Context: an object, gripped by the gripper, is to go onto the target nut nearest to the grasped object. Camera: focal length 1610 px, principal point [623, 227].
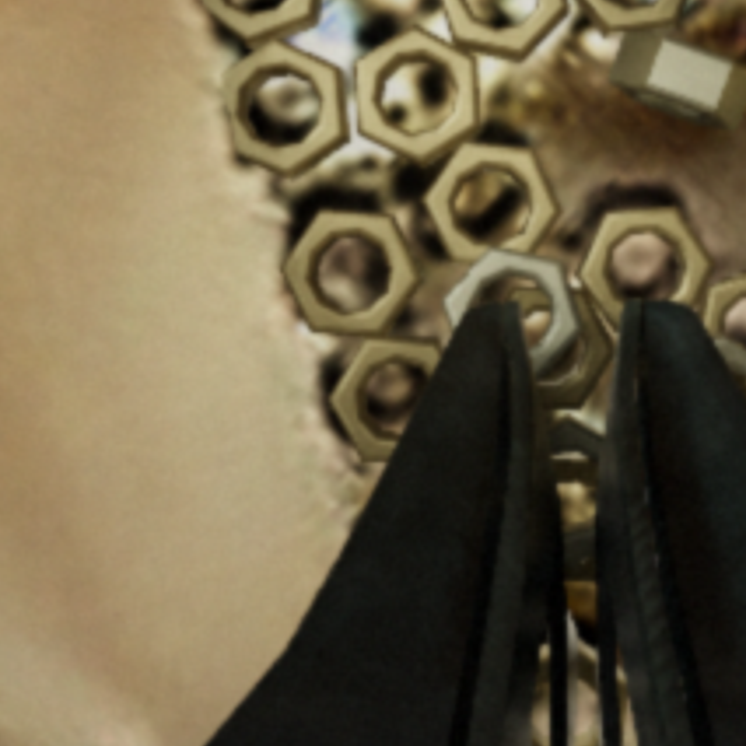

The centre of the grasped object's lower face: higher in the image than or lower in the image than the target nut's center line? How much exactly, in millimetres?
3 mm higher
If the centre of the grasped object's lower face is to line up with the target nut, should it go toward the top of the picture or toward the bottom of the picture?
down
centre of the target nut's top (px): [570, 521]
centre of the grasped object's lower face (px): [570, 484]
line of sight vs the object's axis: 7°
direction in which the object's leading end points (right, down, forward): [-0.03, 0.03, 1.00]
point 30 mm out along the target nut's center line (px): [605, 623]
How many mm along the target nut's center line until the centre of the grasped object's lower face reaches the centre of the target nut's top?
Can't tell exactly from nearly end-on: probably 0 to 8 mm. A look from the side would help.
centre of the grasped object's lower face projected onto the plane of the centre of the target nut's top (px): [568, 481]
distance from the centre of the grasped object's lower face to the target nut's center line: 3 mm
